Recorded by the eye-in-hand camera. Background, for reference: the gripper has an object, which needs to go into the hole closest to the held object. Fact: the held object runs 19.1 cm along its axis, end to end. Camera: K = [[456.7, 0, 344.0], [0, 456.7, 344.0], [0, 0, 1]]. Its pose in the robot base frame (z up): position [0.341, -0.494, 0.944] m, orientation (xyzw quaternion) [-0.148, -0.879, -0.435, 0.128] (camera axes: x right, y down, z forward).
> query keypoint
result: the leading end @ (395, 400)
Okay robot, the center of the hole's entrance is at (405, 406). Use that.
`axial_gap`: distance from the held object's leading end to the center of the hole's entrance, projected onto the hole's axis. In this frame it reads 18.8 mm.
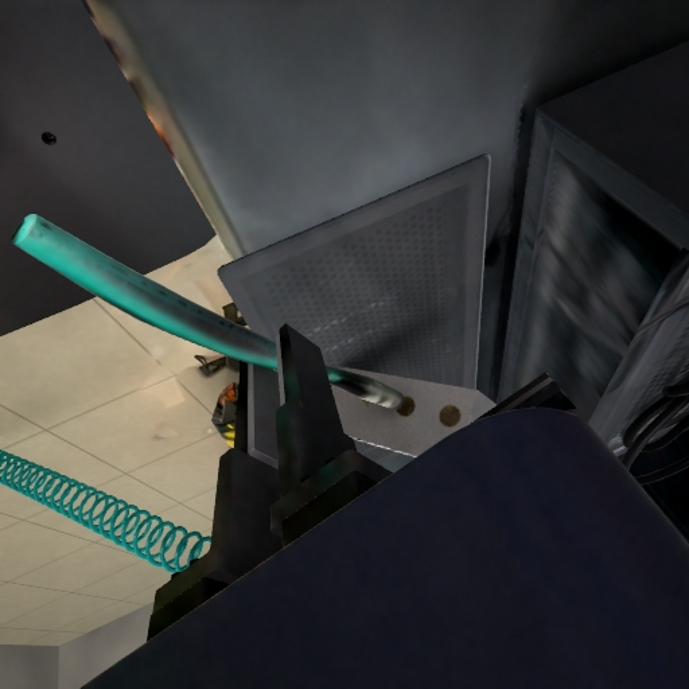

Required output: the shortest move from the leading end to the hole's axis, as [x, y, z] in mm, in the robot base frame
[2.1, 1.1, -2.9]
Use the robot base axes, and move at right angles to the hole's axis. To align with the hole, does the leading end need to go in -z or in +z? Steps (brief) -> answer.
Move down in the image ≈ 0.5 mm, along [0.76, 0.40, 0.52]
Move away from the camera ≈ 3.8 mm, along [0.46, 0.24, -0.86]
z: 0.5 × 0.52 + 3.8 × -0.86 = -3.0 mm
Final answer: -z
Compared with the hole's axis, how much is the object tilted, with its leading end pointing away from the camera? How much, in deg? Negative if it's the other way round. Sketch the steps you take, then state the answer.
Leading end at (395, 400)
50 mm back along its center line: (345, 378)
If it were straight, that would be at (346, 374)
The difference has a component of 1.1 px towards the camera
At about 1.62 px/mm, that's 1.1 / 1.62 = 0.7 mm
Its back end leans asin(0.7 / 50) = 1° that way, so its leading end points away from the camera
Final answer: +1
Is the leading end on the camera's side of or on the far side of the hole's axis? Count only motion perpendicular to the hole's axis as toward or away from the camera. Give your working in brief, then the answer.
Leading end at (395, 400), hole at (405, 406)
Gap along the axis ≈ 18.8 mm
Pushed straight in, it lands at (410, 408)
Its miss has a component of 5.6 px towards the camera
Scale that way ≈ 1.47 px/mm
Offset = 5.6 / 1.47 = 3.8 mm
Final answer: Camera's side
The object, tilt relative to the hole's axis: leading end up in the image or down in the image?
Up
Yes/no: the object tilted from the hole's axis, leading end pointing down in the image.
No
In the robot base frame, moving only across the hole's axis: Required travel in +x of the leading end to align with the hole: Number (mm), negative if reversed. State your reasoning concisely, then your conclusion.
Move down in the image ≈ 0.5 mm, along [0.76, 0.40, 0.52]
Move away from the camera ≈ 3.8 mm, along [0.46, 0.24, -0.86]
x: 0.5 × 0.76 + 3.8 × 0.46 = 2.1 mm
Final answer: +2.1
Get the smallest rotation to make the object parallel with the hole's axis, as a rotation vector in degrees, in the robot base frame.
[2, 1, -1]
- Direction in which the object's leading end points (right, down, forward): [0.57, 0.30, 0.77]
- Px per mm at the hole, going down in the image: 1.7
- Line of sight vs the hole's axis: 31 deg
